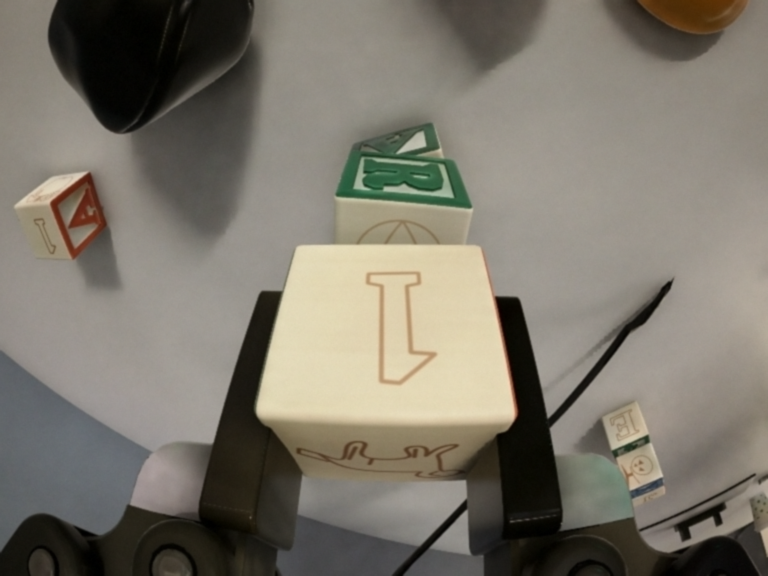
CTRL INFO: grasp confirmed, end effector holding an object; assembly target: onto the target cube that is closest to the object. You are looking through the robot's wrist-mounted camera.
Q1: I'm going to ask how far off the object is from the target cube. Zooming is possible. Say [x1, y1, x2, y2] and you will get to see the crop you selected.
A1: [220, 110, 640, 530]
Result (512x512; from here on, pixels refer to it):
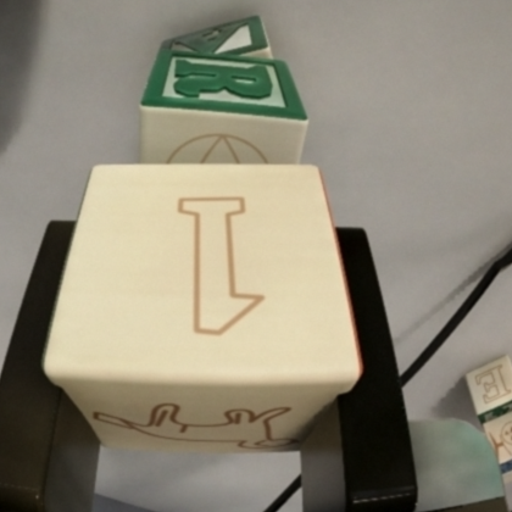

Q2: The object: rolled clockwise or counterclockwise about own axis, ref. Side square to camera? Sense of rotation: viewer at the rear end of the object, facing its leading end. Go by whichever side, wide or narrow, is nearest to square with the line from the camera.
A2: counterclockwise

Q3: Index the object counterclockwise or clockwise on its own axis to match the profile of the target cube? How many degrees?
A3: clockwise, 5.2 degrees

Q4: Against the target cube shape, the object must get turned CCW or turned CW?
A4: CW

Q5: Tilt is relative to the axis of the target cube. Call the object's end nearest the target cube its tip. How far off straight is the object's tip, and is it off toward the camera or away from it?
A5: 7.9°, toward the camera

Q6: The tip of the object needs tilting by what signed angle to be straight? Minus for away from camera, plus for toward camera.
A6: -7.9°

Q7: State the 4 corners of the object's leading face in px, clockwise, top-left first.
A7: [89, 160], [321, 160], [293, 287], [121, 285]

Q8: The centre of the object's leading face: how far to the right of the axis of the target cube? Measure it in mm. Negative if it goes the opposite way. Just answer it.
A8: -1.6

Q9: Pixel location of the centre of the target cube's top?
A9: [217, 183]

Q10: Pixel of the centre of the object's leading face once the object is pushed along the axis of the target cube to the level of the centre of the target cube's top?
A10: [208, 169]

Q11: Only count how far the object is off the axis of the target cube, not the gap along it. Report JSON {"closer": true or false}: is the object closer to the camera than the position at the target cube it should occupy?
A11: {"closer": true}

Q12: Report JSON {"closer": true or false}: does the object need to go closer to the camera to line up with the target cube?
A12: {"closer": false}

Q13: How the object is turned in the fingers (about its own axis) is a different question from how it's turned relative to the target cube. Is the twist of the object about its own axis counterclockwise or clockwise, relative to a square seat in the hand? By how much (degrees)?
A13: counterclockwise, 1.3 degrees

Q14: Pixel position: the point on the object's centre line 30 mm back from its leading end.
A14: [201, 425]

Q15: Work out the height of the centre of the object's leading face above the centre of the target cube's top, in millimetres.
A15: 17.5 mm

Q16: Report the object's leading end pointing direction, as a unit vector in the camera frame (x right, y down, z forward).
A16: [0.03, -0.74, 0.68]

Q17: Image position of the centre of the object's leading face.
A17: [206, 233]

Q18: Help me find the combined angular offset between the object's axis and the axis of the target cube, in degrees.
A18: 7.9 degrees
